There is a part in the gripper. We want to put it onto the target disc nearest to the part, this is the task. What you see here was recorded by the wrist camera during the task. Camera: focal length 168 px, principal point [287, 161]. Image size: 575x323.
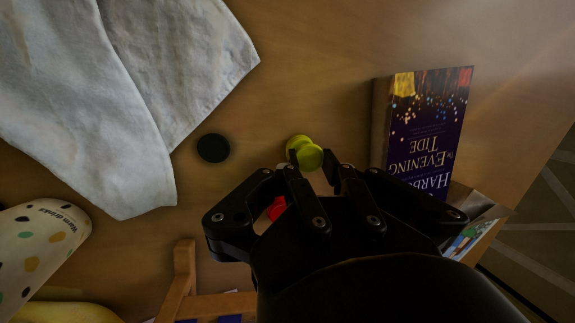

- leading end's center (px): [308, 157]
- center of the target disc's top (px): [301, 153]
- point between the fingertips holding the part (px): [308, 156]
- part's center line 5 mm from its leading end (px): [309, 159]
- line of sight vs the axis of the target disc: 23°
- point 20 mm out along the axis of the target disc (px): [307, 160]
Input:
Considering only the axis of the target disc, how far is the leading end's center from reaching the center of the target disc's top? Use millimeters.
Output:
Hard to tell from this far: roughly 0 to 18 mm. A closer look would settle it.
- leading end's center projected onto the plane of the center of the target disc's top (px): [306, 155]
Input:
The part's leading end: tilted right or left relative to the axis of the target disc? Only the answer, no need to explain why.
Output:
right
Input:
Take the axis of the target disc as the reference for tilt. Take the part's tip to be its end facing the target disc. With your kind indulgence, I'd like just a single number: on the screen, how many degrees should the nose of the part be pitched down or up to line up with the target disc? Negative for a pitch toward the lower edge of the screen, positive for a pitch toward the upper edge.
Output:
-8°
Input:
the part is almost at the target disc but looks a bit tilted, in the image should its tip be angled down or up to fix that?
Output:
its tip should be angled down.
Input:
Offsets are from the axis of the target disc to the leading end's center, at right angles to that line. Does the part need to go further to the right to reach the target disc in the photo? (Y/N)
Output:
N
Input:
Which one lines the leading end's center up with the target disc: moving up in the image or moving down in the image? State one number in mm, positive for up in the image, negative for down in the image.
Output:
2.0
